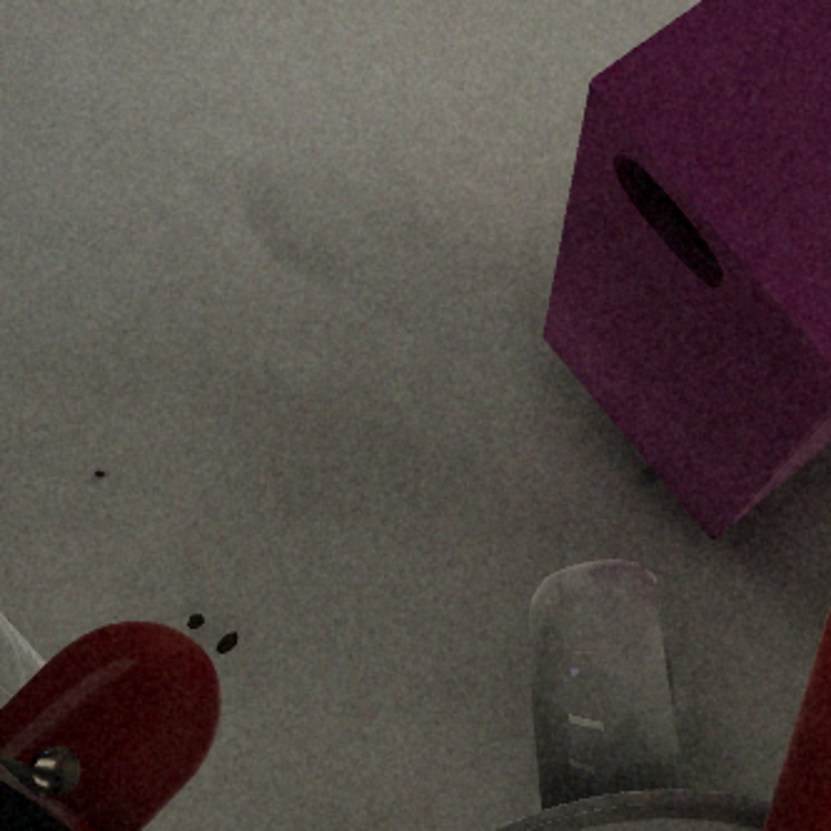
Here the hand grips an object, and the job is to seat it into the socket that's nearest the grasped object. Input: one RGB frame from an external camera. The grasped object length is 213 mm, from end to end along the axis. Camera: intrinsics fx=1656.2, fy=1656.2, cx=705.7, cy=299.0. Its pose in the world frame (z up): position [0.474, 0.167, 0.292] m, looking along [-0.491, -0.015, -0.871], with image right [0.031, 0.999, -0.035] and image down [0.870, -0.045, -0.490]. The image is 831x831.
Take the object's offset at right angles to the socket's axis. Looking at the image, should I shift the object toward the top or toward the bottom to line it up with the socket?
Shift it toward the top of the image.
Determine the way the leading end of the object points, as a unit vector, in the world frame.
[-0.75, 0.66, -0.01]
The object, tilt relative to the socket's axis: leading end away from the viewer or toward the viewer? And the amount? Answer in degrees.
4.8° away
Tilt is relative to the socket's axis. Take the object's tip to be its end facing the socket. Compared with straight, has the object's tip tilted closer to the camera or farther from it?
Farther from the camera.
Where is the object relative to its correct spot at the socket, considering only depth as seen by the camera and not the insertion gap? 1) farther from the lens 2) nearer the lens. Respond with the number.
2
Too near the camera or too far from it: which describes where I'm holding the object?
Too near the camera.
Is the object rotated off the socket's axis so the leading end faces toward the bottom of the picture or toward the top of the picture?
Up
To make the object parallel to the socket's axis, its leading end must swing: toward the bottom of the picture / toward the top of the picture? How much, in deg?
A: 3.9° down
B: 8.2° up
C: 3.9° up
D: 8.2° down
D
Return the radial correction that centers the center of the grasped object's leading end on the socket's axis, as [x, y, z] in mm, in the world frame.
[-4.3, -3.5, 1.2]
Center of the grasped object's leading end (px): [197, 642]
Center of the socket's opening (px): [667, 221]
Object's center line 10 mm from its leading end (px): [121, 719]
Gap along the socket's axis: 67.1 mm
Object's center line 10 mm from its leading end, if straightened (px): [111, 708]
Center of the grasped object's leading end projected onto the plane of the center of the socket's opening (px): [700, 257]
